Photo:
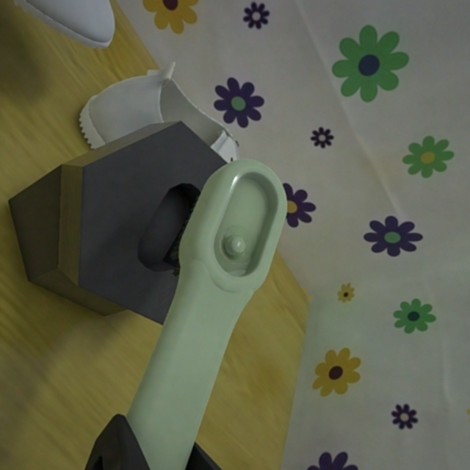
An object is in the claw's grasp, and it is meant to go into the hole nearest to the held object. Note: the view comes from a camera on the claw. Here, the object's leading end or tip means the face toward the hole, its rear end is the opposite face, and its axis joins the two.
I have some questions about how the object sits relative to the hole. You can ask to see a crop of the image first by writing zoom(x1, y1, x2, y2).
zoom(100, 140, 320, 360)
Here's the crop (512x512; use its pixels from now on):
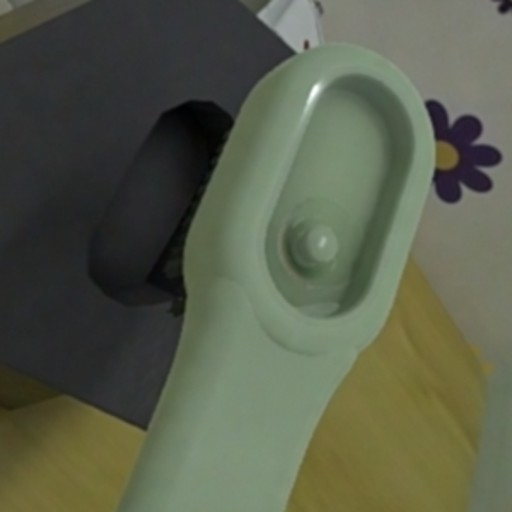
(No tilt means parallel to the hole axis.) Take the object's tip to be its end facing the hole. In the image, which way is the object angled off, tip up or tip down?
Tip down
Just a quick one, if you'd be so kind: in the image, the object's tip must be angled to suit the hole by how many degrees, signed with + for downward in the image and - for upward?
-19°
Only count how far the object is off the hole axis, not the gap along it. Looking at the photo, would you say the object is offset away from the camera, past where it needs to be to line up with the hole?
No
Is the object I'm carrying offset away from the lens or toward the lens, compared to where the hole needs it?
It's offset toward the lens.
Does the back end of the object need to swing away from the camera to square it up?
Yes
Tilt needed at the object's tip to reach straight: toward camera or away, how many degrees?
Toward, 11°
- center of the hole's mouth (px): (171, 204)
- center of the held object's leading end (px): (244, 231)
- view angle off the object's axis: 30°
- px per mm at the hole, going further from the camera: 3.4
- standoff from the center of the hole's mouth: 39.7 mm
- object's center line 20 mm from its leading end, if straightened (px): (296, 248)
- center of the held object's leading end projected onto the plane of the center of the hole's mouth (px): (161, 203)
